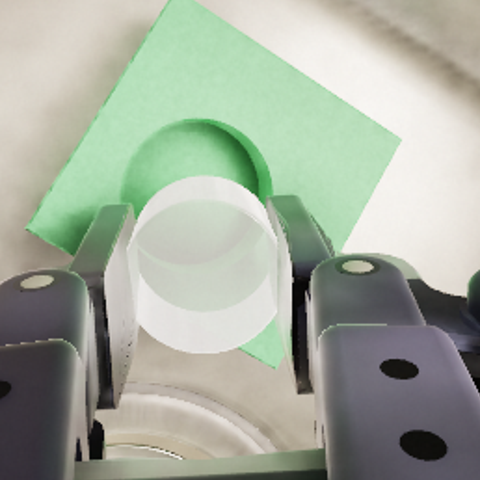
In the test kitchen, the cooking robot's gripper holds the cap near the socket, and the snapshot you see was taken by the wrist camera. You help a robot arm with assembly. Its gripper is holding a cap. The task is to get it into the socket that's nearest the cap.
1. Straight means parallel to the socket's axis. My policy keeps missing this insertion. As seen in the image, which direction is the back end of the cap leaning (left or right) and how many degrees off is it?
Left, 11.2 degrees
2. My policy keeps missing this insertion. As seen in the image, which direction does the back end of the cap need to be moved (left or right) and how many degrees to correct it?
Right, 11.2 degrees
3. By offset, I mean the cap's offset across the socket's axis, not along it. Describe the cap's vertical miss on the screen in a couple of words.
Too far down
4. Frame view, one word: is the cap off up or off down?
down
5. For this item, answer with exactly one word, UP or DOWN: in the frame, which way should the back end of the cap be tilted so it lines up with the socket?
UP
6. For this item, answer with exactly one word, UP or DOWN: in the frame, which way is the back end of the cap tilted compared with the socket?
DOWN
